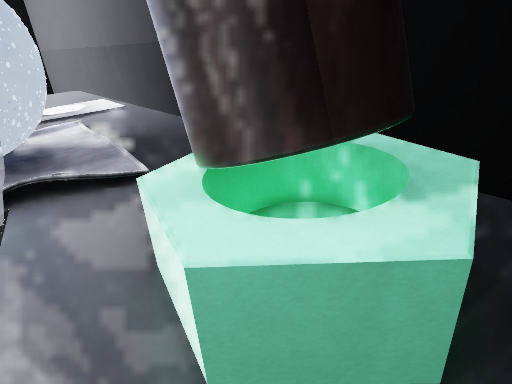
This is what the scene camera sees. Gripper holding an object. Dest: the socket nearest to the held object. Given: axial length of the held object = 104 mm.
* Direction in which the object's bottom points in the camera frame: [0.25, 0.94, 0.23]
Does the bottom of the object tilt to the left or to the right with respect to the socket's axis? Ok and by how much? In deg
Right, 12°
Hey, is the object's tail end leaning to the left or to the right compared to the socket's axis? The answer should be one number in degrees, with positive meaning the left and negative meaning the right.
12
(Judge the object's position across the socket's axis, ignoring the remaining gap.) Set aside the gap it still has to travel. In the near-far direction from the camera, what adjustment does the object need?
Move it farther from the camera.
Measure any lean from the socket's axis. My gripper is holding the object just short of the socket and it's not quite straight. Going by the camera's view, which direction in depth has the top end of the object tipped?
Away from the camera
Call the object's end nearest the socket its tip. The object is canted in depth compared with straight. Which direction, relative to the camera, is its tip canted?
Toward the camera
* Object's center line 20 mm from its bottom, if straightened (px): (300, 85)
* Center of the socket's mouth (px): (302, 169)
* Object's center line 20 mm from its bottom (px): (289, 86)
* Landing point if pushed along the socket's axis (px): (301, 173)
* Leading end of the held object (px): (300, 138)
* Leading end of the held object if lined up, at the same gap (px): (301, 134)
